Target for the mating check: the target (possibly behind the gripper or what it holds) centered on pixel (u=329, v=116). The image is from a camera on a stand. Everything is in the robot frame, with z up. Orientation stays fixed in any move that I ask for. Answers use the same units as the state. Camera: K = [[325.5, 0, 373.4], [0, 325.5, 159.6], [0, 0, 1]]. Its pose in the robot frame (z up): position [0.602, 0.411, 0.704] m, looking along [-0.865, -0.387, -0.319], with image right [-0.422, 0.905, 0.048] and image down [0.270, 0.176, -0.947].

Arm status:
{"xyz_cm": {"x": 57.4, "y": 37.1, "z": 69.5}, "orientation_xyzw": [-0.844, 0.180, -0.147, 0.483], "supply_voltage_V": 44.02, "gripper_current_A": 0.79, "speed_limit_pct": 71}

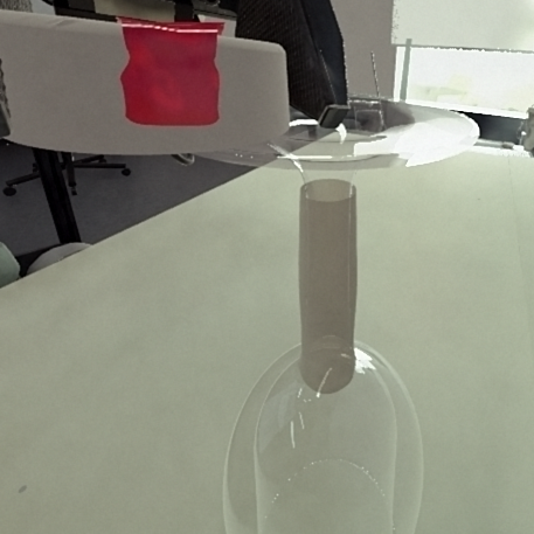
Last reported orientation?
[-0.844, 0.180, -0.147, 0.483]
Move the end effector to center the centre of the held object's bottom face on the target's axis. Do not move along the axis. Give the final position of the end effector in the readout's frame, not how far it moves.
{"x": 54.4, "y": 38.4, "z": 69.5}
